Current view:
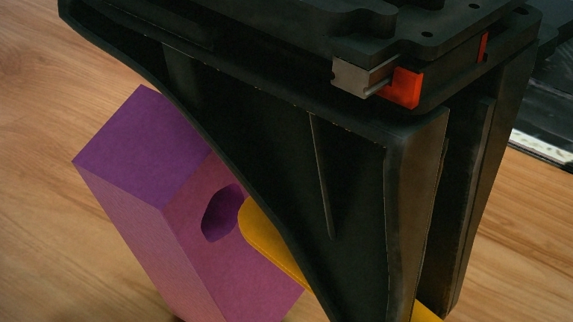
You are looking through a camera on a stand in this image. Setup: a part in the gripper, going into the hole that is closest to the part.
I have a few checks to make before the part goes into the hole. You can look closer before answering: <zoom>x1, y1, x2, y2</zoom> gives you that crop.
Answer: <zoom>140, 80, 320, 260</zoom>
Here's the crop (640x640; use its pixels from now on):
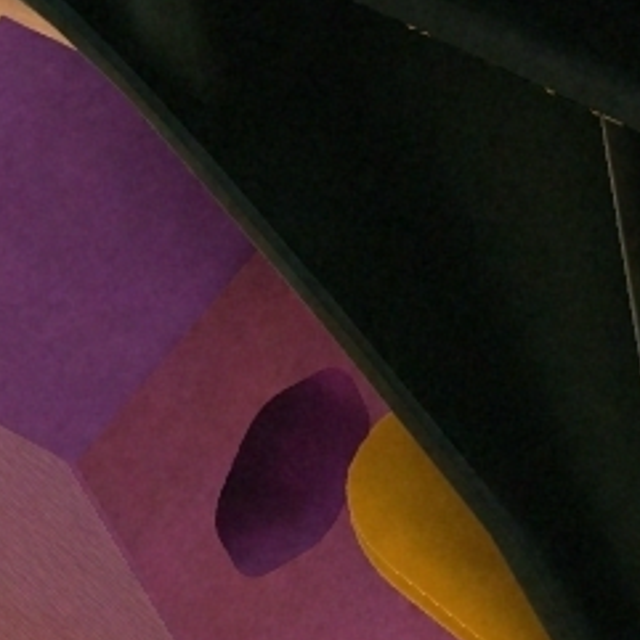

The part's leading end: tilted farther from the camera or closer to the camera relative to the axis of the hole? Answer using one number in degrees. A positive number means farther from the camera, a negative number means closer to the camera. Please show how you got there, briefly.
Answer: If it were straight, the part would be seen about 58° from end-on
It's seen about 71° from end-on
Its tail end leans 71 - 58 = 13° farther from the camera, so its leading end points closer to the camera
So: -13

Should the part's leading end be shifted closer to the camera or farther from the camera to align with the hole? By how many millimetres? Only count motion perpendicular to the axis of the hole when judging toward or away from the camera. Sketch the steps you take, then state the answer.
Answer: Leading end at (376, 437), hole at (294, 472)
Gap along the axis ≈ 12.2 mm
Pushed straight in, it lands at (261, 378)
Its miss has a component of 73.1 px closer to the camera
Scale that way ≈ 6.76 px/mm
Offset = 73.1 / 6.76 = 10.8 mm
So: farther, 10.8 mm

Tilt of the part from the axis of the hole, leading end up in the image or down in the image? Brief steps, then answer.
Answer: Leading end at (376, 437)
10 mm back along its center line: (471, 512)
If it were straight, that would be at (473, 487)
The difference has a component of 22.5 px down in the image
At about 12.86 px/mm, that's 22.5 / 12.86 = 1.7 mm
Its tail end leans asin(1.7 / 10) = 10° that way, so its leading end points up in the image
So: up
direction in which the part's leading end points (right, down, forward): [-0.75, -0.57, 0.33]
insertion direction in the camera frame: [-0.77, -0.37, 0.52]
